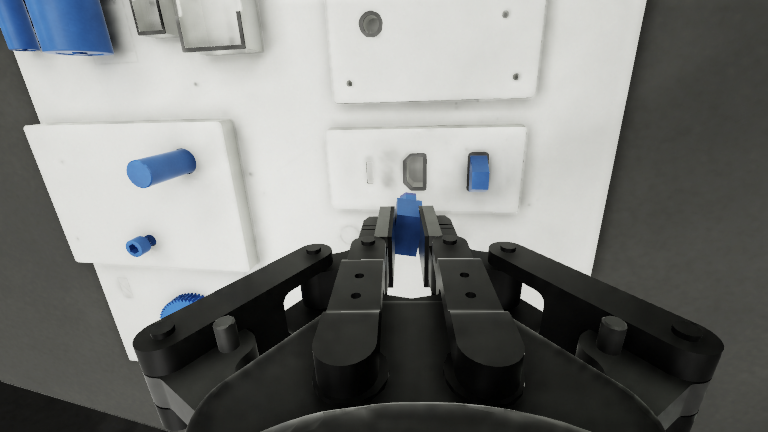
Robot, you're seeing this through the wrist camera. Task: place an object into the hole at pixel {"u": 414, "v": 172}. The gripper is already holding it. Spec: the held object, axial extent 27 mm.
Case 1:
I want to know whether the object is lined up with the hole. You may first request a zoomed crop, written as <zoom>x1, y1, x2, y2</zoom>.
<zoom>350, 140, 480, 270</zoom>
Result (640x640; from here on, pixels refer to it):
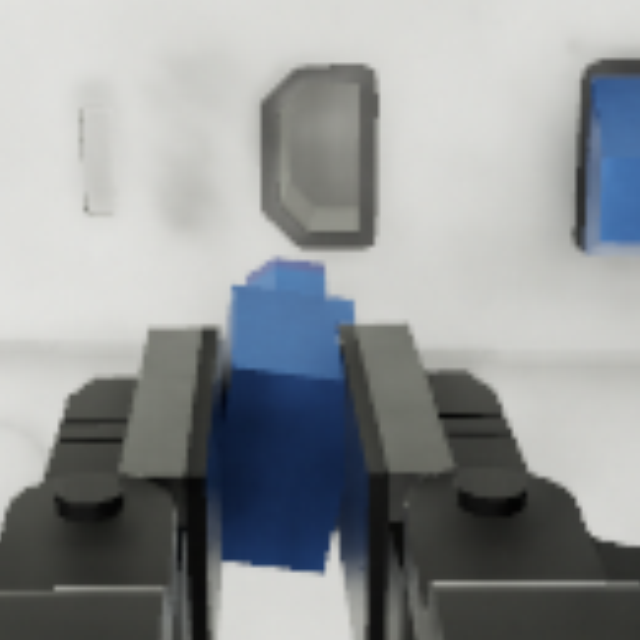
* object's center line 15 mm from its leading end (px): [277, 405]
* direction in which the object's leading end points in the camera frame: [0.03, -0.49, 0.87]
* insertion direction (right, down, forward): [0.16, -0.35, 0.92]
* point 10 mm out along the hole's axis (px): [311, 179]
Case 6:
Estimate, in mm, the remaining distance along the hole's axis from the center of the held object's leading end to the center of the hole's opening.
Hard to tell from nearly end-on: probably 17 to 39 mm. A side view would settle it.
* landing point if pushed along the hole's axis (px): [303, 241]
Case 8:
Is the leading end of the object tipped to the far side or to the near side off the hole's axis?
near side
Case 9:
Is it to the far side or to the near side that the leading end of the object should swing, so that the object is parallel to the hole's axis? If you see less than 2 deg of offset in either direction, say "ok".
far side
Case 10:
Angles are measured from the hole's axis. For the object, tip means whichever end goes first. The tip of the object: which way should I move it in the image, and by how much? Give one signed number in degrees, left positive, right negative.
-9.5°
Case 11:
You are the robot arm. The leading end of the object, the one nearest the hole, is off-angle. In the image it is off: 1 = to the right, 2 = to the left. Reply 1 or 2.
2
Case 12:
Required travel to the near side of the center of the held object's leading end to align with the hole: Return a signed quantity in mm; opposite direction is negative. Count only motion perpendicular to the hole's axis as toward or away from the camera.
10.6
